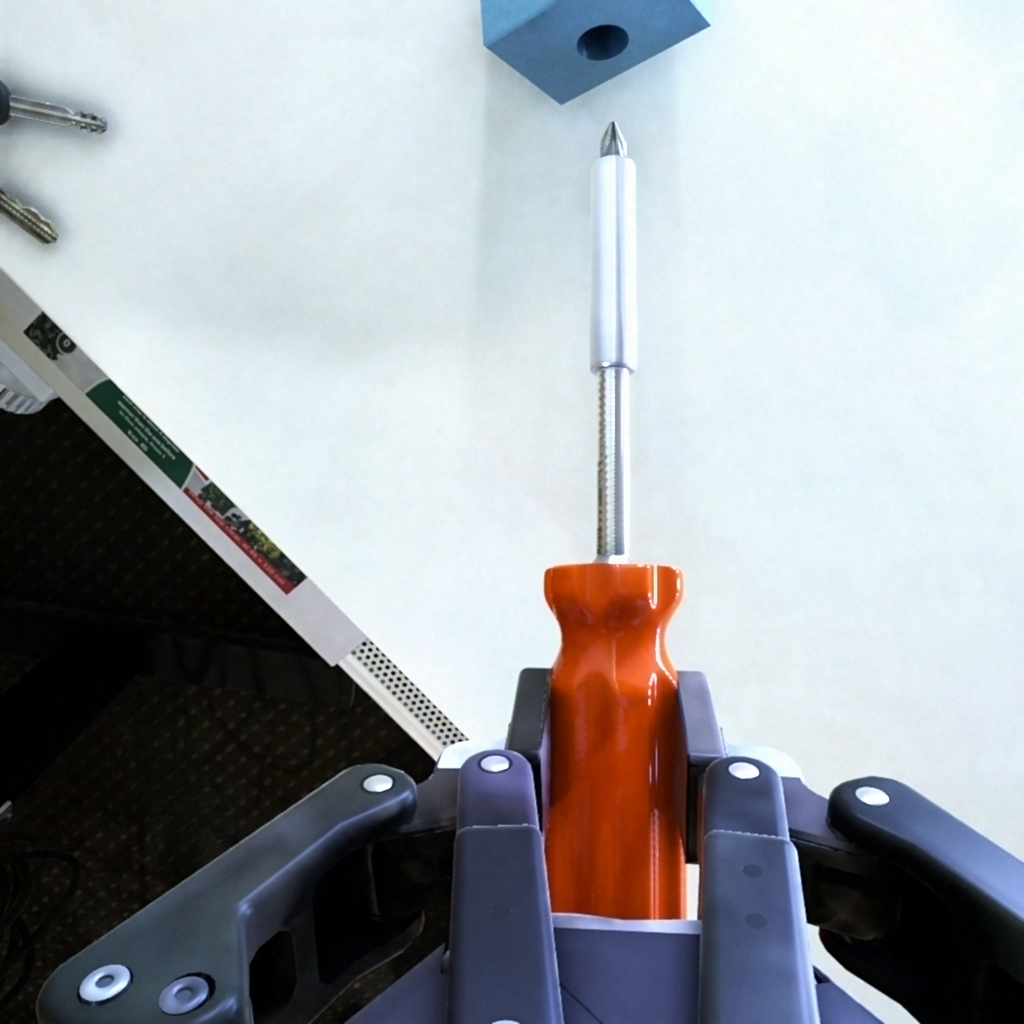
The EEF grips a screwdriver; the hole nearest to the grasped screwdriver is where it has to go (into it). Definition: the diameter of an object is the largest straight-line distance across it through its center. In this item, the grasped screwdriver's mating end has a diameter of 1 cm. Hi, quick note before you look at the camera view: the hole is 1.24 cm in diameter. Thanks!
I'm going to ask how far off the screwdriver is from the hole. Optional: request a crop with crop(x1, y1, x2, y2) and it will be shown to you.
crop(470, 0, 810, 340)
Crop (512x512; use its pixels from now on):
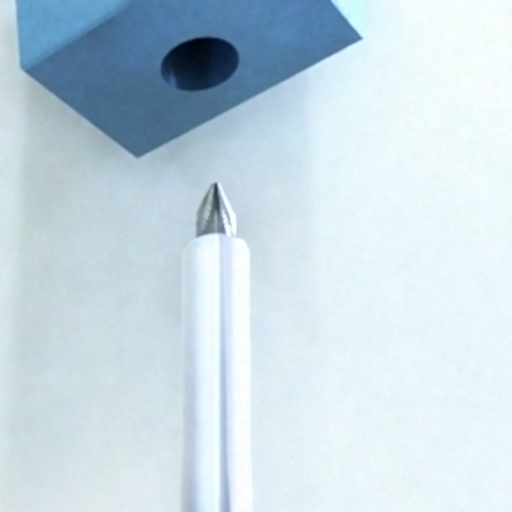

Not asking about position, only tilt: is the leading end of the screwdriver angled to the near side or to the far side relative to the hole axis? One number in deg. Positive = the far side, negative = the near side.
1

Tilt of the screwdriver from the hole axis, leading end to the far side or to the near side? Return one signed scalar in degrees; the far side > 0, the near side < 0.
1

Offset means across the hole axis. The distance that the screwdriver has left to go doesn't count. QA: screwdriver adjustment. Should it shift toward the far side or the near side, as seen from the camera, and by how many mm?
Far side, 2.9 mm

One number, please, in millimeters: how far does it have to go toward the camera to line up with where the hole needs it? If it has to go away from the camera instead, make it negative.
-2.9 mm

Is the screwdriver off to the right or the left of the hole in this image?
The right

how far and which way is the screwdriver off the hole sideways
0.7 mm right

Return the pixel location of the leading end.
x=215, y=184

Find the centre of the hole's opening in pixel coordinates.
x=199, y=64

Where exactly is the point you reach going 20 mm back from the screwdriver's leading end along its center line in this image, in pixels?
x=215, y=306

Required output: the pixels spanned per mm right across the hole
6.4

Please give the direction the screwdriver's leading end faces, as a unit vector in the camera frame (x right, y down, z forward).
[0.02, -0.99, 0.15]

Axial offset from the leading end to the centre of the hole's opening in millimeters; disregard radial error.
22.5 mm

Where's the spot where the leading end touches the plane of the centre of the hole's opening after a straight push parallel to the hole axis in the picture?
x=203, y=51

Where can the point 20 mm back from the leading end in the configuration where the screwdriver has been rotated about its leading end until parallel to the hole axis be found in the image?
x=226, y=305

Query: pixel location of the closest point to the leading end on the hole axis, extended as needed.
x=211, y=195
